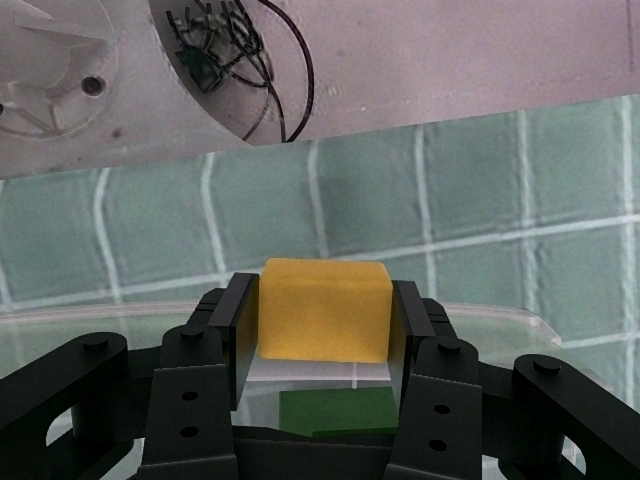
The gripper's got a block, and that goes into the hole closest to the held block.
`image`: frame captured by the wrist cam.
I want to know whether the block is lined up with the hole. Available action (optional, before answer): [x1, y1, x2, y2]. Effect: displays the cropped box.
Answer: [120, 100, 500, 480]
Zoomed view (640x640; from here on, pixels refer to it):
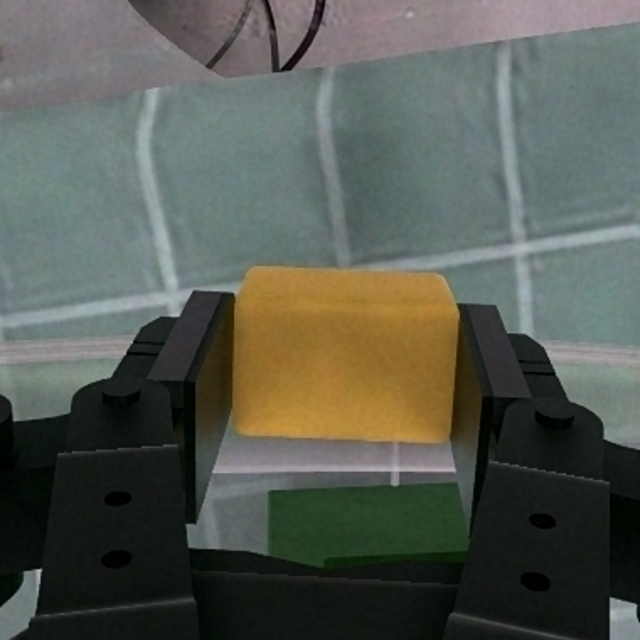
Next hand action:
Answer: Swing the block's rear end 3° left, pivoting on its leading end. Twist it 4° counterclockwise, as seen from its rear end. Shift the block 15 mm right. Then push it straight in.
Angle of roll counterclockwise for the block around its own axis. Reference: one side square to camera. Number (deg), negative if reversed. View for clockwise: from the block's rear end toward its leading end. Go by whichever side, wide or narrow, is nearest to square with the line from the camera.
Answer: +1
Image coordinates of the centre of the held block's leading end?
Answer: (341, 416)
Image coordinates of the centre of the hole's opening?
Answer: (427, 587)
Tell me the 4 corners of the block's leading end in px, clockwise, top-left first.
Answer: (245, 388), (437, 396), (450, 447), (231, 438)
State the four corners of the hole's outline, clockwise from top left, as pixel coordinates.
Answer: (321, 557), (511, 548), (546, 620), (329, 632)
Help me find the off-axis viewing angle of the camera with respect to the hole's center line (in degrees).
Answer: 58°
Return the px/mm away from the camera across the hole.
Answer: 3.1
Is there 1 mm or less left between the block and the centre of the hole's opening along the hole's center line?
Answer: No
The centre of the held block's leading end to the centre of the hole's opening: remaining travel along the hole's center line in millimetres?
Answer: 33 mm
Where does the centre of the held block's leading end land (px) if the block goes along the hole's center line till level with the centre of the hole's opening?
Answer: (342, 586)
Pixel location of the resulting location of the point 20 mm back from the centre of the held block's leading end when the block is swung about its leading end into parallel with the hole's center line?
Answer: (339, 305)
